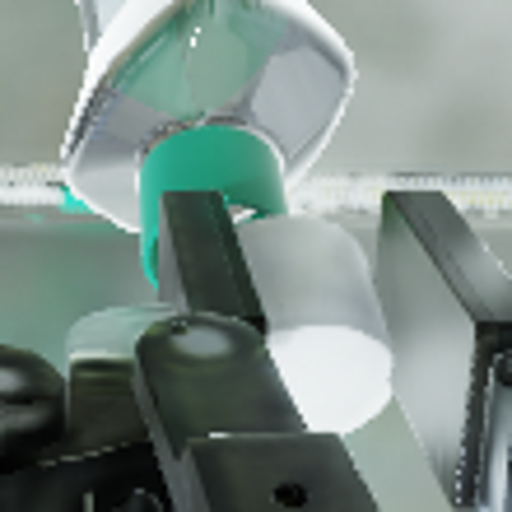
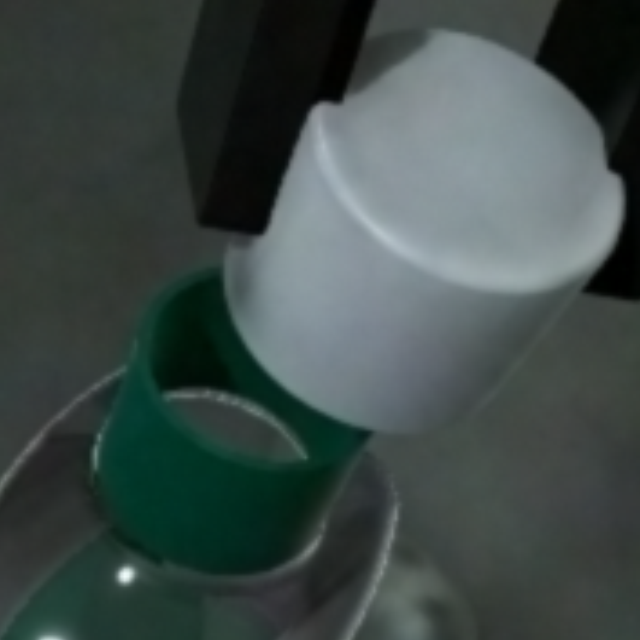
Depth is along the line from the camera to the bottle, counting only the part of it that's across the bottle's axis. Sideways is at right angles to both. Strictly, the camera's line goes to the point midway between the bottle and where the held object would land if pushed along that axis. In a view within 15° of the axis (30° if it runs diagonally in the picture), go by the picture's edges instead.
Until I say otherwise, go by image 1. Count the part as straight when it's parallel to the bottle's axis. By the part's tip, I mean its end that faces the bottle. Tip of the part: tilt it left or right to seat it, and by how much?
Right by 4°

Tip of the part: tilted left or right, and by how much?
Left by 4°

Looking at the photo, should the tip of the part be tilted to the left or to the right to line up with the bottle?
To the right.

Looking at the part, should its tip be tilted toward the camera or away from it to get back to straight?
away

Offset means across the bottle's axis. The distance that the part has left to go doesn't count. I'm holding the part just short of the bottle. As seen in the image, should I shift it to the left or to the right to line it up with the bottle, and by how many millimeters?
To the left, 7 mm

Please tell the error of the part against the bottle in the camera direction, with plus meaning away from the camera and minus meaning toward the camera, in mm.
-1 mm
